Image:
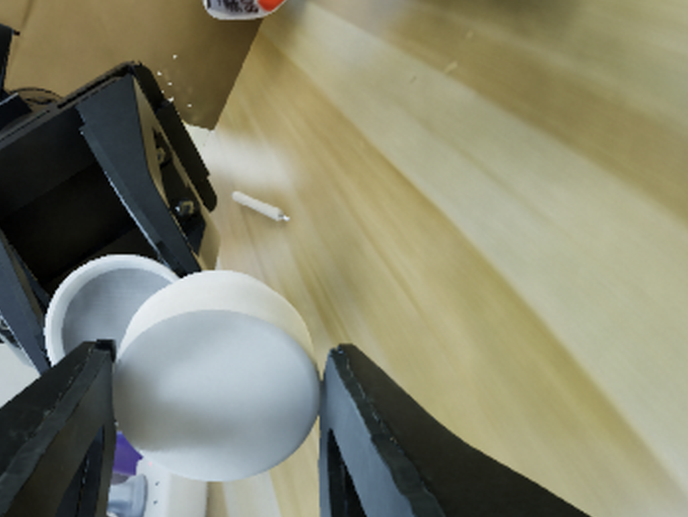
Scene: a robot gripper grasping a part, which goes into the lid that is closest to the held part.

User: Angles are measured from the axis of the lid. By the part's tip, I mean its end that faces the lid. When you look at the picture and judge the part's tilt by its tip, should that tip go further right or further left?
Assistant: The tip should go further left.
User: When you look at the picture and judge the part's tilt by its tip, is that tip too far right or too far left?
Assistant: The tip is too far right.
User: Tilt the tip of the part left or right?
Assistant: Left
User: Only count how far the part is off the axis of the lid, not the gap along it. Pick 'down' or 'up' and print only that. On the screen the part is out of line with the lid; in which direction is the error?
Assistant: down
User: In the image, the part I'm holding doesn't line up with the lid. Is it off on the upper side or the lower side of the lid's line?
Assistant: lower
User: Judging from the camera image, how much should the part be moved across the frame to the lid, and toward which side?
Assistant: 20.2 mm toward the left
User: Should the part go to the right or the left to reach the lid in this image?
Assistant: The left
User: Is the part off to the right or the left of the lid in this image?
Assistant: The right
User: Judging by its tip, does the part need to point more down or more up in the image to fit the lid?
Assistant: down
